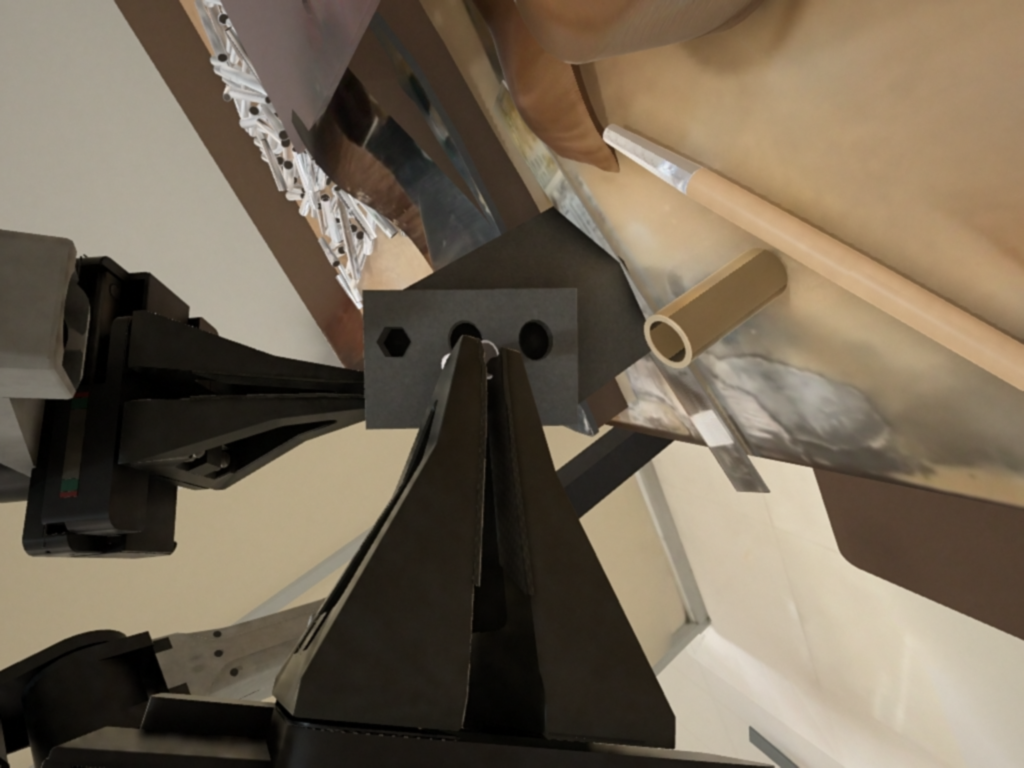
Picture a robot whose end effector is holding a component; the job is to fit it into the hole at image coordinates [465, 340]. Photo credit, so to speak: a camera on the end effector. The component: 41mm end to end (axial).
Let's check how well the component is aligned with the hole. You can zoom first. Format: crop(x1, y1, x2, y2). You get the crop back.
crop(370, 300, 500, 430)
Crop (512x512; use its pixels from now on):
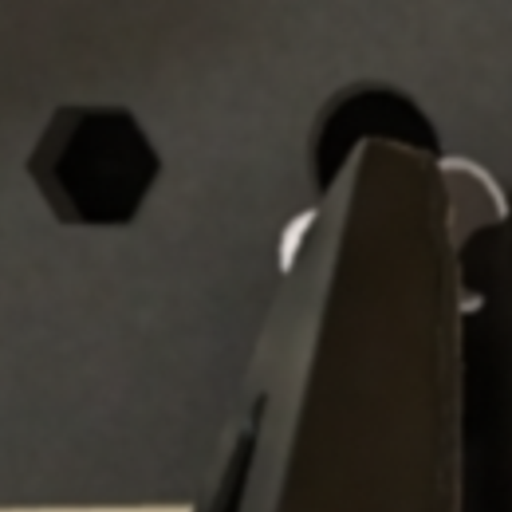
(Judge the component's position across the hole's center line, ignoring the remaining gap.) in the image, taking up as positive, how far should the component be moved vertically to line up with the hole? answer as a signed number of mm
+7.3 mm
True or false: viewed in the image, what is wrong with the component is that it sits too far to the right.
False
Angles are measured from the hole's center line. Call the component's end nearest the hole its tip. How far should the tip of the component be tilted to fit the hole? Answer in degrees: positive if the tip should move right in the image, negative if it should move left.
+15.0°
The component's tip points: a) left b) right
a
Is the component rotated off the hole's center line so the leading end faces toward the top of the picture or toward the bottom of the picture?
Down
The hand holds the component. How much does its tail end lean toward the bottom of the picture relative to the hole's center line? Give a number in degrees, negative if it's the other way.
-2.4
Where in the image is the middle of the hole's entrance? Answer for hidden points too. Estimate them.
(375, 161)
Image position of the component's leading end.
(312, 257)
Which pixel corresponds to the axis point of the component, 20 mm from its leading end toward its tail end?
(374, 247)
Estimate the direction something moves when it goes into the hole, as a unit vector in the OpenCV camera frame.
[-0.05, -0.04, 1.00]
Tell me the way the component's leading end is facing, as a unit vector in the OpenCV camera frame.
[-0.30, 0.00, 0.95]
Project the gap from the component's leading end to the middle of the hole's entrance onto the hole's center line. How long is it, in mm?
Hard to tell from nearly end-on: roughly 6 to 25 mm. A look from the side would settle it.
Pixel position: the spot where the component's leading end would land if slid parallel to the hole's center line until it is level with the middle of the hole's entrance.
(319, 256)
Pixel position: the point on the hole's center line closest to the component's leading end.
(370, 157)
